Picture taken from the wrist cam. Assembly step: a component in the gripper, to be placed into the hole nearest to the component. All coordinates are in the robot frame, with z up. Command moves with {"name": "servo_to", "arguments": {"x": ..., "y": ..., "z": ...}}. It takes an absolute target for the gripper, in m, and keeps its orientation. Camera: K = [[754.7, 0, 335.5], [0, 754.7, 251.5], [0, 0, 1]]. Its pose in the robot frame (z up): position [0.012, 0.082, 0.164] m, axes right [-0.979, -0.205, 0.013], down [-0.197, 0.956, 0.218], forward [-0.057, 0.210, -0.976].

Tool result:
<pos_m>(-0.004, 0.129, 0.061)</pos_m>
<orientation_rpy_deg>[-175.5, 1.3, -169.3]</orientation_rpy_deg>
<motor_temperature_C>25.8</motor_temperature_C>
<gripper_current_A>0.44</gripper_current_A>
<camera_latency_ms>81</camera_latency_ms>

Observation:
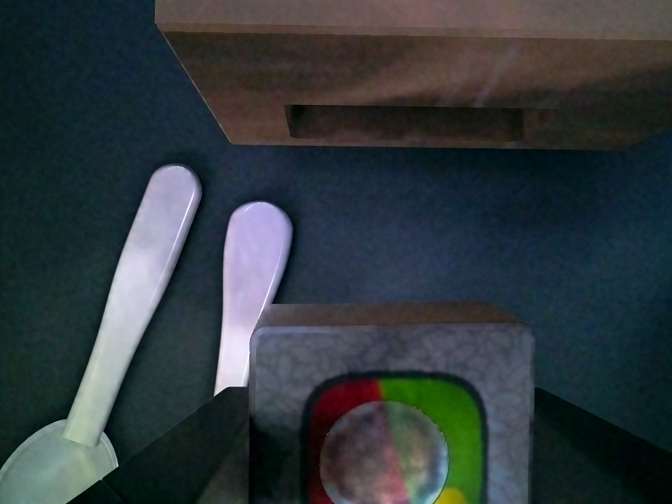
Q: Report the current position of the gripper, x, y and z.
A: (-0.004, 0.129, 0.061)

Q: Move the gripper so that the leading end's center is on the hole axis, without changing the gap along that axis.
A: {"name": "servo_to", "arguments": {"x": -0.009, "y": 0.130, "z": 0.054}}
